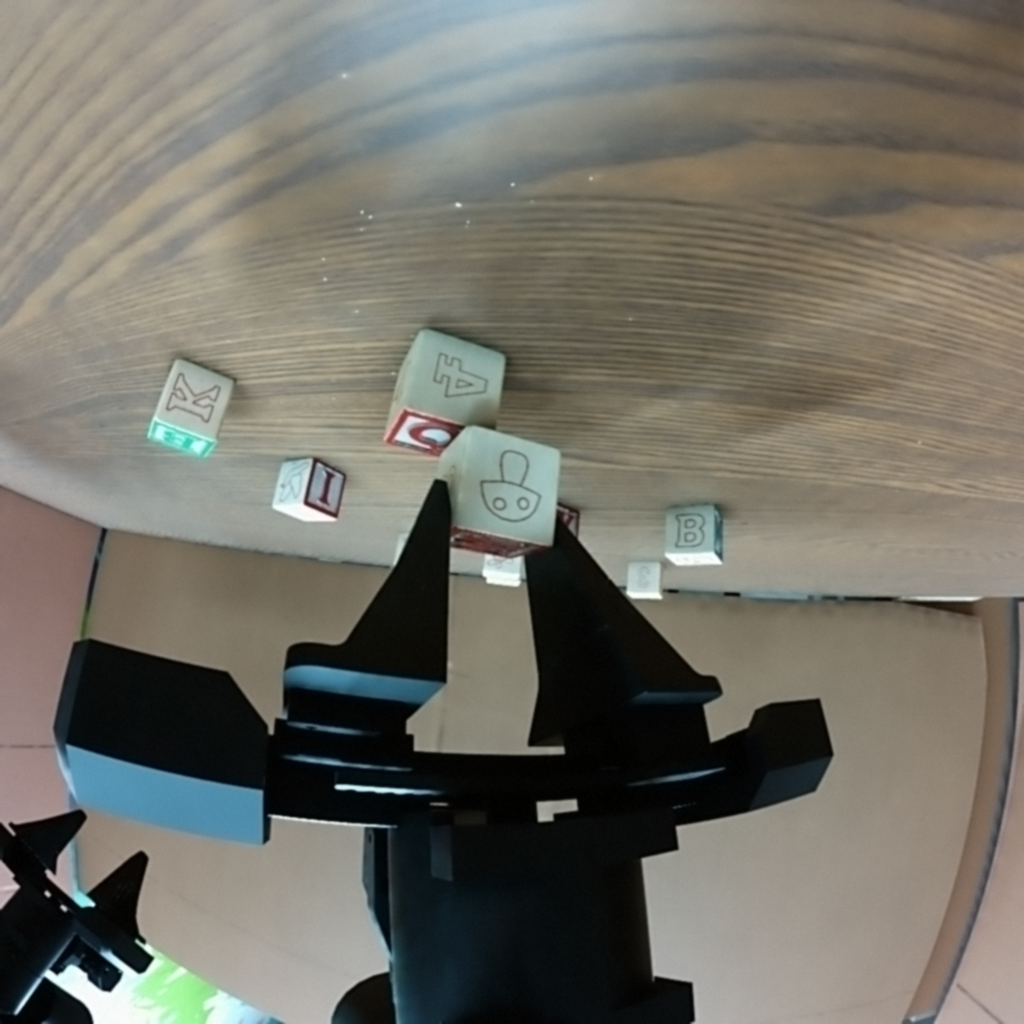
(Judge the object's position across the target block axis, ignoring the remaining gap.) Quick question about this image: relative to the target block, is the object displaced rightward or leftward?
It's displaced rightward.

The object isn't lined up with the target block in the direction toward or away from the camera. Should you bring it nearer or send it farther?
Farther

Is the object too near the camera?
Yes

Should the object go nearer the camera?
No
